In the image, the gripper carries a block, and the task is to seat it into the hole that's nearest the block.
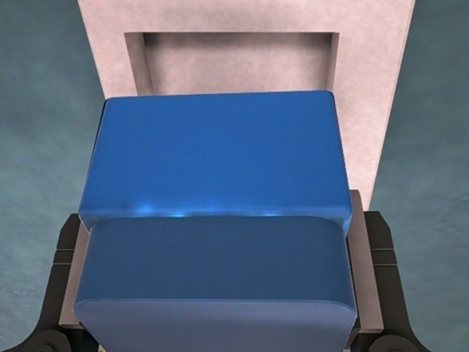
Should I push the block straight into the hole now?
Not yet. Tilt the block's rear end 6 degrees left and 7 degrees towards the camera, pivoting on its leading end. Then slide it straight in.

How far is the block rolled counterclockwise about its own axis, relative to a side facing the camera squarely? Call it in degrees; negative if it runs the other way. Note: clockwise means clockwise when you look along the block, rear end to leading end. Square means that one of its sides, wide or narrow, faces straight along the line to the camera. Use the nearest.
5
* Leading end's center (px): x=224, y=161
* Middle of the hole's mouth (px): x=232, y=114
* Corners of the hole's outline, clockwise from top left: x=123, y=32, x=339, y=31, x=322, y=182, x=155, y=175
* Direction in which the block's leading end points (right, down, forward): [0.04, -0.75, 0.66]
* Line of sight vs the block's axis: 53 degrees
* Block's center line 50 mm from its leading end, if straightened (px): x=202, y=307
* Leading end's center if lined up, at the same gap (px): x=225, y=162
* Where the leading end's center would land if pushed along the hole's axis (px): x=231, y=114
